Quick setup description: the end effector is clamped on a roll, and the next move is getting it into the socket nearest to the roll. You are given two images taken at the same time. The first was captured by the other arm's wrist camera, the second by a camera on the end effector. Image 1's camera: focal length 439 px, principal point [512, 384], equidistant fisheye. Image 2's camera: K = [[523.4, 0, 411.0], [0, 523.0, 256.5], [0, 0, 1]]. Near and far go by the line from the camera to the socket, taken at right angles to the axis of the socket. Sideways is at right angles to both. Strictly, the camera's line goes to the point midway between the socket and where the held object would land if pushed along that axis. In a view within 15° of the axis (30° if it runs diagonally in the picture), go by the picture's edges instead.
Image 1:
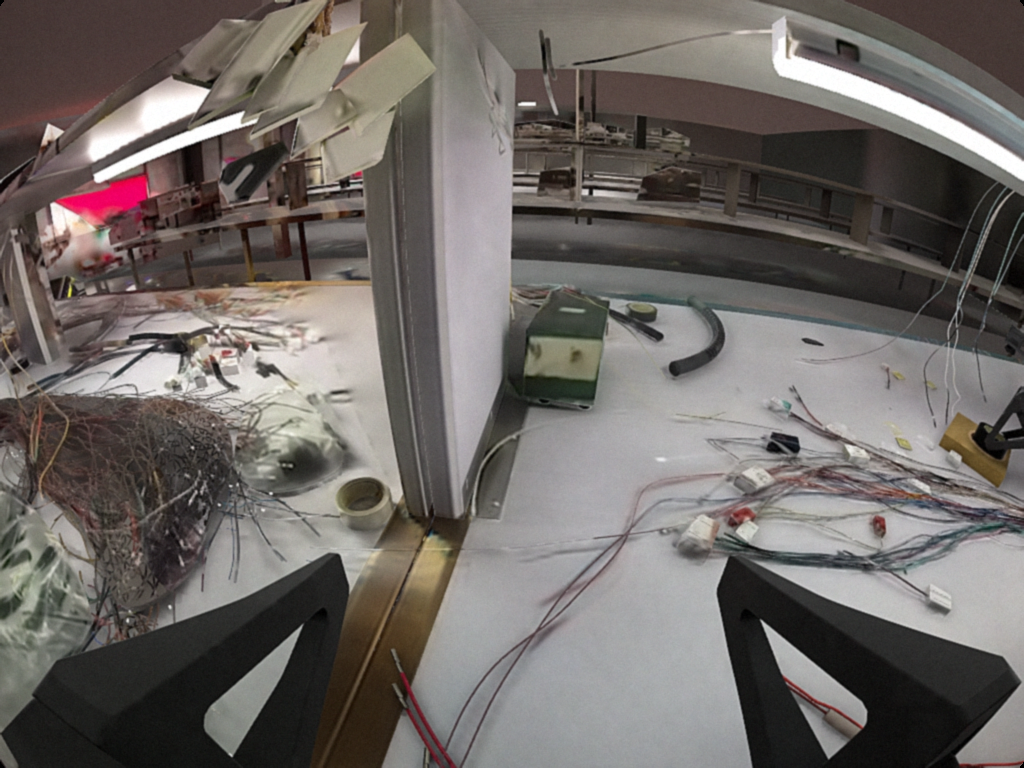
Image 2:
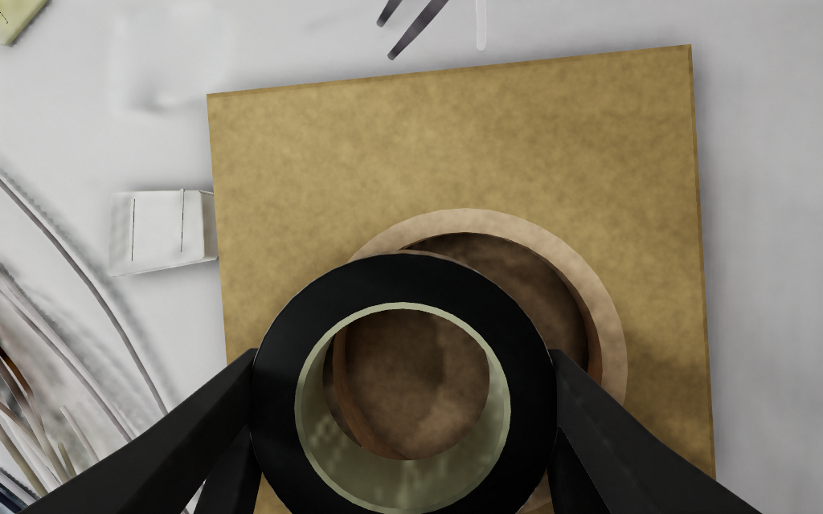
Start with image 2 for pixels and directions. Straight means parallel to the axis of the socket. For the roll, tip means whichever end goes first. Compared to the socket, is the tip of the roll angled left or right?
Left.
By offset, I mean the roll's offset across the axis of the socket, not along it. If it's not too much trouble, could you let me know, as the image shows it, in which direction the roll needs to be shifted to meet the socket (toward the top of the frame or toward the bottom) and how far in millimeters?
Toward the top of the frame, 2.4 mm
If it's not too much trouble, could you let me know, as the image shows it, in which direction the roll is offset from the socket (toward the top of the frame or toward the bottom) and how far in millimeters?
Toward the bottom of the frame, 2.4 mm
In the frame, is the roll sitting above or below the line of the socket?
Below
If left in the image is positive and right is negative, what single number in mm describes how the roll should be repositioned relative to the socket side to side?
-12.8 mm
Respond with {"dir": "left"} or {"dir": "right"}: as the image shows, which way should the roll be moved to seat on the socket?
{"dir": "right"}
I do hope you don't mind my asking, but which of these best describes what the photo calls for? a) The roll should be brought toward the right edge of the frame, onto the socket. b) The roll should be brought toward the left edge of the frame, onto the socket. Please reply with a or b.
a
